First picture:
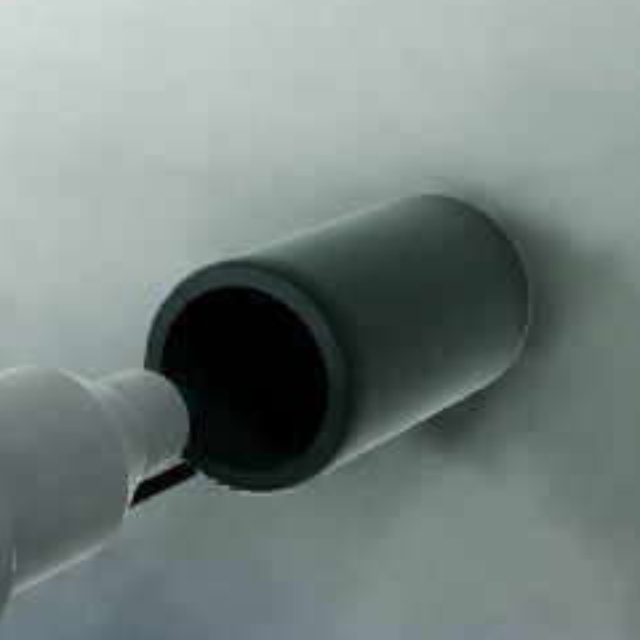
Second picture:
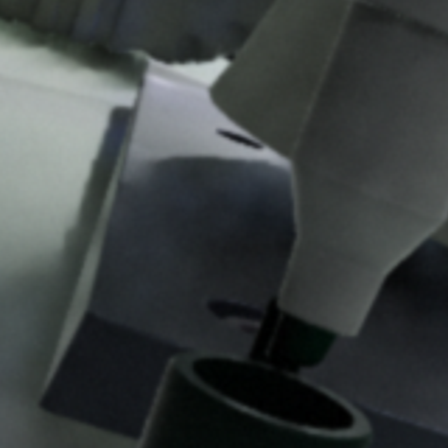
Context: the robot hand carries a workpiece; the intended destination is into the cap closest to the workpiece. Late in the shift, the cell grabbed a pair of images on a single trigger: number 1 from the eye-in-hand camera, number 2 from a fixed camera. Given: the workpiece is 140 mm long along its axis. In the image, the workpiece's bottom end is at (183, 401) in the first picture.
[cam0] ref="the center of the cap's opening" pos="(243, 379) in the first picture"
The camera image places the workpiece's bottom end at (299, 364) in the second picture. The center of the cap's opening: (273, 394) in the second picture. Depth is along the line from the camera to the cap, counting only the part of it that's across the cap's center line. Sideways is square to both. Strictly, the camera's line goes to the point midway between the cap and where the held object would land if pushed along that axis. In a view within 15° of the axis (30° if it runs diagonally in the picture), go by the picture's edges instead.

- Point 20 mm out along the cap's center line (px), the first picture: (90, 448)
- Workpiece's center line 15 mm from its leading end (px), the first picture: (56, 458)
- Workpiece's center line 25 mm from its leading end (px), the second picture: (408, 87)
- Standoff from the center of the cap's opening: 2 mm
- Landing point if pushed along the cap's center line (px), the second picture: (290, 388)
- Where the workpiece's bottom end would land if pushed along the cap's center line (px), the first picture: (199, 394)
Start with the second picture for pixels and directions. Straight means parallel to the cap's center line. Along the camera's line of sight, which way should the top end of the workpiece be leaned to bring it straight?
Toward the camera
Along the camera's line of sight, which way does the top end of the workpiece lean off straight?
Away from the camera
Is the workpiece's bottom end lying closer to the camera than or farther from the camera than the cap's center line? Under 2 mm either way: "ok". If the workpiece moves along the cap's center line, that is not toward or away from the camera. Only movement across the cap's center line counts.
Farther
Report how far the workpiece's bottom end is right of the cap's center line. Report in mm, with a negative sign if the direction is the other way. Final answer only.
1
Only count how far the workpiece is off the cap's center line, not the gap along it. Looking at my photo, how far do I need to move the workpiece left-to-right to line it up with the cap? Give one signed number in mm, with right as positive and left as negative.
-1 mm
